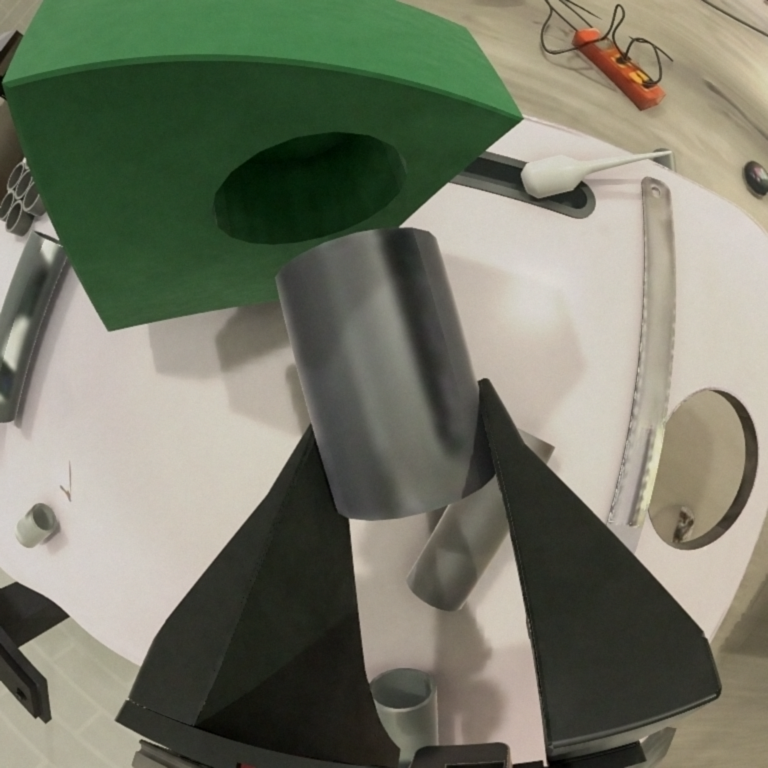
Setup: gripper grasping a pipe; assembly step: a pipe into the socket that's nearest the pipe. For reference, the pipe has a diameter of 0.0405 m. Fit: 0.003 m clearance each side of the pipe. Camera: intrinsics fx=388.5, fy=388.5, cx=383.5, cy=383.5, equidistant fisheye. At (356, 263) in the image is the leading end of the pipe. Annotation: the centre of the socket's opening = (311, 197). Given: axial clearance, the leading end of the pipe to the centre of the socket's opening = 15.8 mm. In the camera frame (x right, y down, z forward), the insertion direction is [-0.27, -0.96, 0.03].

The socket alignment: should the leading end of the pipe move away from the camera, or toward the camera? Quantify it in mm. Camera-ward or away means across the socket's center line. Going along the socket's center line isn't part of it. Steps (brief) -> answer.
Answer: Leading end at (356, 263), socket at (311, 197)
Gap along the axis ≈ 15.8 mm
Pushed straight in, it lands at (341, 209)
Its miss has a component of 19.4 px away from the camera
Scale that way ≈ 1.94 px/mm
Offset = 19.4 / 1.94 = 10.0 mm
Answer: Toward, 10.0 mm
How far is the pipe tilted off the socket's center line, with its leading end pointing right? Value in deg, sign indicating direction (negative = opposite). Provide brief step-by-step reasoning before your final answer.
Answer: Leading end at (356, 263)
50 mm back along its center line: (409, 459)
If it were straight, that would be at (412, 461)
The difference has a component of 2.4 px left
At about 4.15 px/mm, that's 2.4 / 4.15 = 0.6 mm
Its back end leans asin(0.6 / 50) = 1° that way, so its leading end points right
Answer: 1
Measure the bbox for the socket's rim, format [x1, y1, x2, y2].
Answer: [211, 131, 406, 244]
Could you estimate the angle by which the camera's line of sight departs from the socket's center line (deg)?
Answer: 59°
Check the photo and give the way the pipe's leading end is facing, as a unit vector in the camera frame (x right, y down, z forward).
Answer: [-0.26, -0.97, -0.02]
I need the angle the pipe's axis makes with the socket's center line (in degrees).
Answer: 3°
